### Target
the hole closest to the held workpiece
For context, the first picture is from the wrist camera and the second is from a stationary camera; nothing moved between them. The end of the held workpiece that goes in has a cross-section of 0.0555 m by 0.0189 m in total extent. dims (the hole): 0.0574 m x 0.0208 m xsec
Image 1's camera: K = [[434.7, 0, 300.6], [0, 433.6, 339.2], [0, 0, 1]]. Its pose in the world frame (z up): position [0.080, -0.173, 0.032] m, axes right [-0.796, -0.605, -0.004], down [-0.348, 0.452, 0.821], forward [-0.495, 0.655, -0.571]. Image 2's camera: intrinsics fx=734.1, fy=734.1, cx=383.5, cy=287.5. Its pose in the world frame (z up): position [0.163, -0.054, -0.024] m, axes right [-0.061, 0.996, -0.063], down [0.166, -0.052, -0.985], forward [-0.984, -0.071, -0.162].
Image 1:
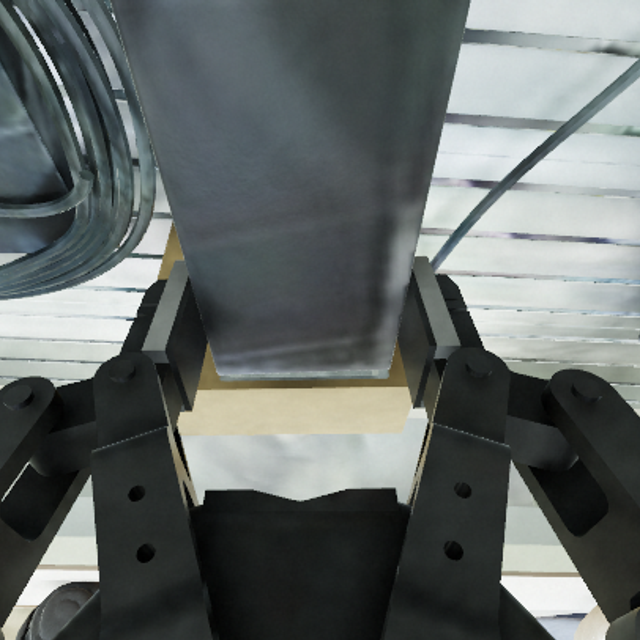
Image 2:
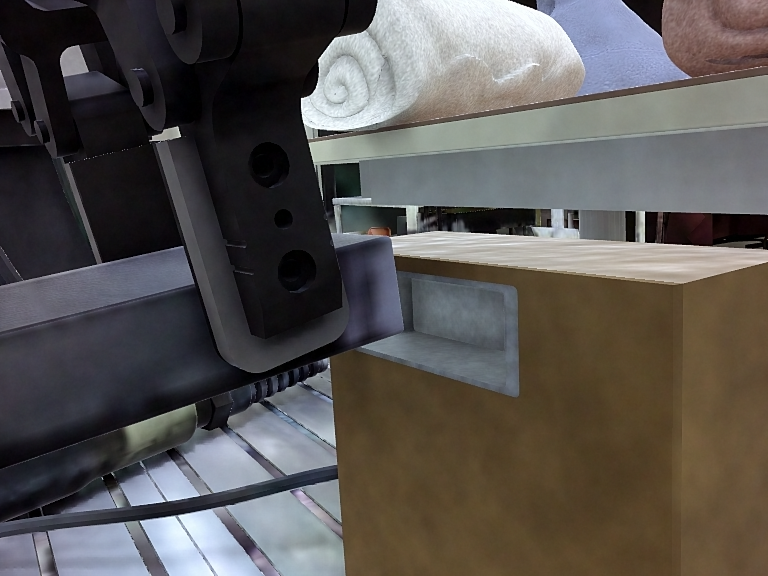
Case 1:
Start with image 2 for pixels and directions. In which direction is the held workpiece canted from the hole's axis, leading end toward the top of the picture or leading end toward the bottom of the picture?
up

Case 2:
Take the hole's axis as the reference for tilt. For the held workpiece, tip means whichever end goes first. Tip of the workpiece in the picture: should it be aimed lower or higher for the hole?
lower

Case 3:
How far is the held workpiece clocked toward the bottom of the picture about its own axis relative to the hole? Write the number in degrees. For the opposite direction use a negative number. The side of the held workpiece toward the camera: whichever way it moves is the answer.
-1

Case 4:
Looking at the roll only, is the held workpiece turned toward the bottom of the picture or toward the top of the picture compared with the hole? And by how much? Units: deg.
up, 1°

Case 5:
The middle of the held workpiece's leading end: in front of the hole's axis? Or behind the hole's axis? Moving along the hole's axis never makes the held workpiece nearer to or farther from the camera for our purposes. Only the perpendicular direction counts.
in front

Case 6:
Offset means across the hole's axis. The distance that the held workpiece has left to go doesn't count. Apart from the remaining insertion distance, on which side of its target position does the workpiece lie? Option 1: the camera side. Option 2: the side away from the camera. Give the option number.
1

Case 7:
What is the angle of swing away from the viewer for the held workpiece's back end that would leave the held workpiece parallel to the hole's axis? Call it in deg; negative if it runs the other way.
-1
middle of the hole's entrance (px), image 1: [304, 353]
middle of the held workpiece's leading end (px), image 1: [303, 350]
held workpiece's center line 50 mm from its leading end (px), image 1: [292, 220]
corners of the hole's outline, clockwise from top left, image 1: [234, 334], [374, 331], [379, 375], [229, 378]
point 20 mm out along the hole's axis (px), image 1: [301, 323]
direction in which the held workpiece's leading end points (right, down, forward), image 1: [0.06, 0.65, 0.76]
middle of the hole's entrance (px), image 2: [417, 321]
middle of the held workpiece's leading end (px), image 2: [322, 274]
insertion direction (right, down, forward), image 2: [0.80, -0.15, 0.58]
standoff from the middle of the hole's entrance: 24.8 mm
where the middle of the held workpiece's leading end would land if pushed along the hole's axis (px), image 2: [411, 260]
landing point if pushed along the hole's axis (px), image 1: [306, 386]
